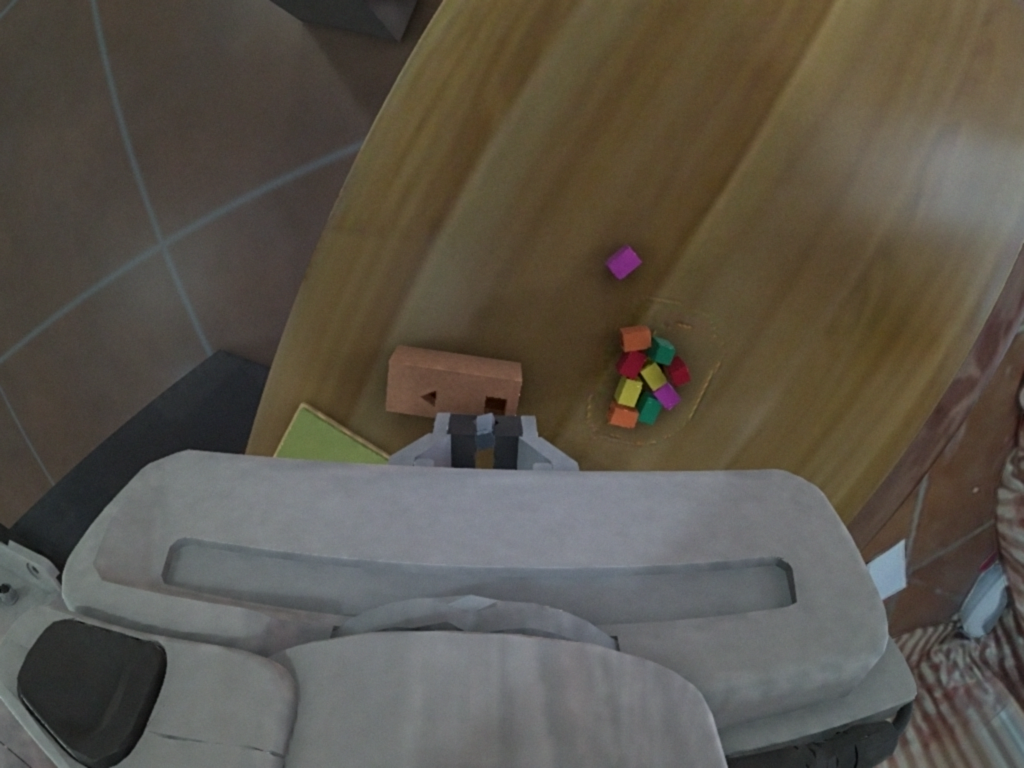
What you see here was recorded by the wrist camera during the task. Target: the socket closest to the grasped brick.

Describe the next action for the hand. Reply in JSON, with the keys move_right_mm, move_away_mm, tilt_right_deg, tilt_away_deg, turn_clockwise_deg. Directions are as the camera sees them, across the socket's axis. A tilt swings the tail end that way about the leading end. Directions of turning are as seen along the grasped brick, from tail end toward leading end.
{"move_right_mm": 3.4, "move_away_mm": -3.1, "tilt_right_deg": 0, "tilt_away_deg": -8, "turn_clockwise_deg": 26}

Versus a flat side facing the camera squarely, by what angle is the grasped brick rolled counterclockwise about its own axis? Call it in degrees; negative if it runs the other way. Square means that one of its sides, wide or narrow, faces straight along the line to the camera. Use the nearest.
21

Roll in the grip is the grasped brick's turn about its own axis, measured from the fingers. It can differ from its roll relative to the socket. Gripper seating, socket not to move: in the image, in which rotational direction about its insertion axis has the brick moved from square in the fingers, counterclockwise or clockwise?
Counterclockwise

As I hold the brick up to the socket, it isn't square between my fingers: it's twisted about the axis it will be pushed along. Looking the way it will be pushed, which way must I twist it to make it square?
Clockwise

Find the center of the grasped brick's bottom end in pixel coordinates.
[485, 422]

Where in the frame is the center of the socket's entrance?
[495, 407]

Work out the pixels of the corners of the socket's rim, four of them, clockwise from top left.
[486, 396], [507, 399], [504, 418], [483, 415]

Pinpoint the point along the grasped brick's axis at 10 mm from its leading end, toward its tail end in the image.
[484, 439]

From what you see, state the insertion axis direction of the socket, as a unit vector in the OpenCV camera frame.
[-0.02, -0.40, 0.92]

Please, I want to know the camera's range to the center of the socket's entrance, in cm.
19.7 cm

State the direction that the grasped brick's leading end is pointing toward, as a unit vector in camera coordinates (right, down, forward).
[-0.01, -0.53, 0.85]

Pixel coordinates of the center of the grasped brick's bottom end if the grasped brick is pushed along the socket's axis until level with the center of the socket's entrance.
[486, 414]
